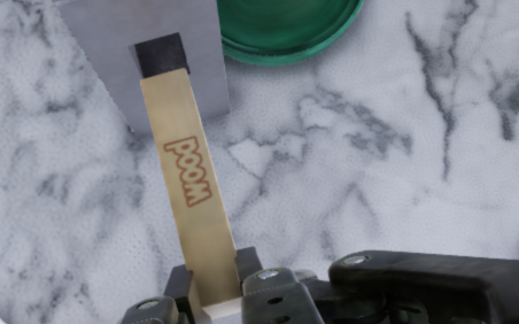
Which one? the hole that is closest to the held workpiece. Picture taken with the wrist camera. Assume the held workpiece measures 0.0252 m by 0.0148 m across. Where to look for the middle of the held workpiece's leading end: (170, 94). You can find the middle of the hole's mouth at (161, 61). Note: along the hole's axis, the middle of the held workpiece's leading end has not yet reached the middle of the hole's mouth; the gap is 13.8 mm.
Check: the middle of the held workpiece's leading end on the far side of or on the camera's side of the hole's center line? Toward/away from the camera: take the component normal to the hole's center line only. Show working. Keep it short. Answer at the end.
Leading end at (170, 94), hole at (161, 61)
Gap along the axis ≈ 13.8 mm
Pushed straight in, it lands at (159, 56)
Its miss has a component of 4.6 px towards the camera
Scale that way ≈ 1.6 px/mm
Offset = 4.6 / 1.6 = 2.9 mm
Answer: camera's side

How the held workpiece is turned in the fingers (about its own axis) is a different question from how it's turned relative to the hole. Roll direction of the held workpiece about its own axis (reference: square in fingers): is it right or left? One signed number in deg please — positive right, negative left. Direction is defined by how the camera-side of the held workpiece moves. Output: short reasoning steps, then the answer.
Across its leading end, its midline runs from (148, 100) to (191, 88)
Square in the fingers, that would run from (148, 100) to (191, 88)
So it's rolled about 0°
Answer: 0

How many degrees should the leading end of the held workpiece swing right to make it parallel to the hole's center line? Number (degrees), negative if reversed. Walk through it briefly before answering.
Leading end at (170, 94)
50 mm back along its center line: (206, 234)
If it were straight, that would be at (209, 238)
The difference has a component of 1.7 px left
At about 3.17 px/mm, that's 1.7 / 3.17 = 0.5 mm
Its tail end leans asin(0.5 / 50) = 1° that way, so its leading end points right
Answer: -1

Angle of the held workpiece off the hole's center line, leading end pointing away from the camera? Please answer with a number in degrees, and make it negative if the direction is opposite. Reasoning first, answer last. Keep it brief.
If it were straight, the held workpiece would be seen about 64° from end-on
It's seen about 57° from end-on
Its tail end leans 64 - 57 = 7° towards the camera, so its leading end points away from the camera
Answer: +7
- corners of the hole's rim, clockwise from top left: (127, 46), (179, 31), (190, 74), (145, 86)
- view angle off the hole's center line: 60°
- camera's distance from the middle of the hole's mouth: 19.8 cm
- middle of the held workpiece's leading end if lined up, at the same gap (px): (171, 98)
